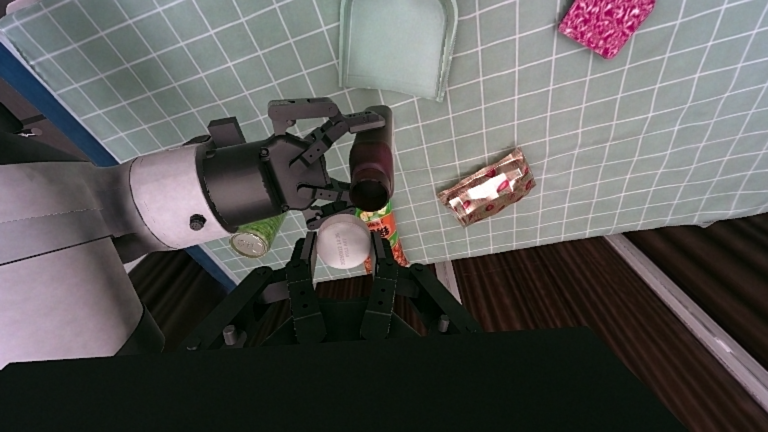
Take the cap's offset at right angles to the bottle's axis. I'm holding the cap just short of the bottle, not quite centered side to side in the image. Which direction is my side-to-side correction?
Rightward.
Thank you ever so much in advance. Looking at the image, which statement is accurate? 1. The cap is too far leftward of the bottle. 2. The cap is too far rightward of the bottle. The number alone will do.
1
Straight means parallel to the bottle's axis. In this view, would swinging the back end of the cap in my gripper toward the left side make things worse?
No
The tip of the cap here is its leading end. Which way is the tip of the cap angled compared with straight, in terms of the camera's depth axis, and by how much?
Away from the camera, 12°
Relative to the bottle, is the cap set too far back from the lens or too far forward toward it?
Too far back from the lens, 19.9 mm.
